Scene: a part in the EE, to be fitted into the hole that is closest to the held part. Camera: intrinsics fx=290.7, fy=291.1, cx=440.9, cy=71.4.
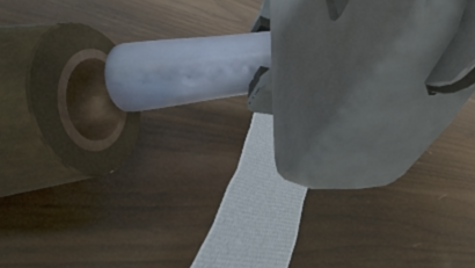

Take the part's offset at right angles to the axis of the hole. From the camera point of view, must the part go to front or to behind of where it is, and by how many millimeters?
To front, 21.4 mm

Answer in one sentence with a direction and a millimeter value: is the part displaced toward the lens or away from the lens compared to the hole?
It is displaced 21.4 mm away from the lens.

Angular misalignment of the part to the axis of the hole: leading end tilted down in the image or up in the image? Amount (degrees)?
0°

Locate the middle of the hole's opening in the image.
(97,98)

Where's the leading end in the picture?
(125,77)

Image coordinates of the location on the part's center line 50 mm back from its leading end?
(249,63)

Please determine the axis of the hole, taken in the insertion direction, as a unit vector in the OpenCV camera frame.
[-0.90, 0.15, -0.40]

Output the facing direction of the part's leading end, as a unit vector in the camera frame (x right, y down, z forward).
[-0.91, 0.15, -0.39]

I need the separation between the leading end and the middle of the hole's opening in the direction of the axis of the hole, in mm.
0.4 mm

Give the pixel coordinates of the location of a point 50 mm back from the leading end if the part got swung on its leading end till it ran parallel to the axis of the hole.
(249,63)

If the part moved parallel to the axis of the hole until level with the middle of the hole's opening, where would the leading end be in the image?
(124,77)
